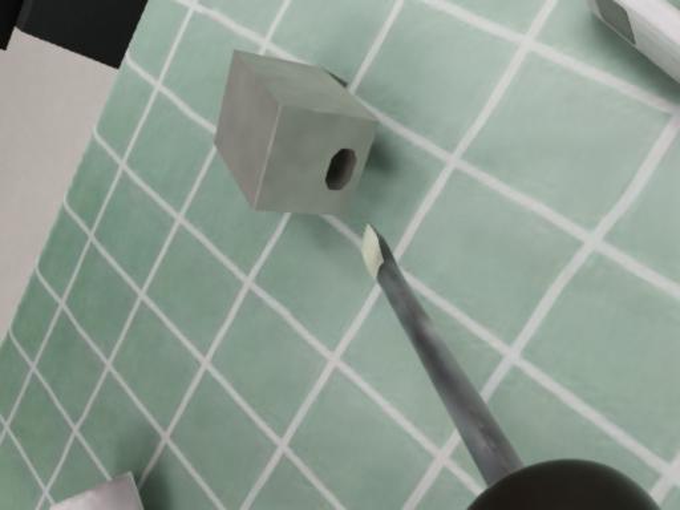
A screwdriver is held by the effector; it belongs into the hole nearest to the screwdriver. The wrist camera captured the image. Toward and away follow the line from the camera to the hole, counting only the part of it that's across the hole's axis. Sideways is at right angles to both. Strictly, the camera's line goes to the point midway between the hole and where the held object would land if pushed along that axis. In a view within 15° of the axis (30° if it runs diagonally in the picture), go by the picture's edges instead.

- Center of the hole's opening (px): (340, 169)
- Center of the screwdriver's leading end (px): (365, 236)
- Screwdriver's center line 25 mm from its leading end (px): (386, 272)
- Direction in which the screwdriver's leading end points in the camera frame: [-0.16, -0.36, 0.92]
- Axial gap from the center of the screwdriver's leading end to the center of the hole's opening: 21 mm
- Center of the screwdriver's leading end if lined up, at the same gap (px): (372, 206)
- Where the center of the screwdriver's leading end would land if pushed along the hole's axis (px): (334, 197)
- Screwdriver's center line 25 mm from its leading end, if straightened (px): (410, 292)
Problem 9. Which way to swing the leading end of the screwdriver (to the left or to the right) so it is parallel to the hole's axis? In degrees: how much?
2° left
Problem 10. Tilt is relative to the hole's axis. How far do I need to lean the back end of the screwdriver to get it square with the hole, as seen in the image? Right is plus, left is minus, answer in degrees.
2°
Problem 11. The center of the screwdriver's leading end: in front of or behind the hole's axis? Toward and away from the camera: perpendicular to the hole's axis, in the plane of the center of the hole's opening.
Behind
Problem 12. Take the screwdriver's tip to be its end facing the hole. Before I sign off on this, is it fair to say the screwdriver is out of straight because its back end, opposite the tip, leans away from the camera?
No
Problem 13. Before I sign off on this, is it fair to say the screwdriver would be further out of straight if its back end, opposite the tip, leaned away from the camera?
No
